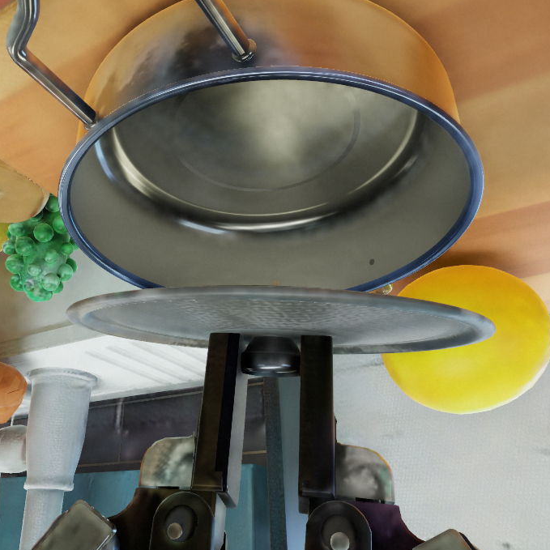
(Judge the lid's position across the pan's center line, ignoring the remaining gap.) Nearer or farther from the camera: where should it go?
nearer
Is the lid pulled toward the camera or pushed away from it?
pushed
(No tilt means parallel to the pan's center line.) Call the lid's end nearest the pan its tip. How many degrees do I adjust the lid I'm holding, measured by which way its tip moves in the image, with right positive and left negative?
-4°
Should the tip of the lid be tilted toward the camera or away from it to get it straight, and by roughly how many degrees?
Away from the camera, 13°
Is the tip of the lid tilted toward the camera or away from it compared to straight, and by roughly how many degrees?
Toward the camera, 13°
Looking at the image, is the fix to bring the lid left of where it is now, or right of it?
The fix is to bring it left.
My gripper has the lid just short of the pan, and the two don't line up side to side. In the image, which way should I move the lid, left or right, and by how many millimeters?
Left, 1 mm
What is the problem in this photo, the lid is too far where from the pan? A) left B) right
B
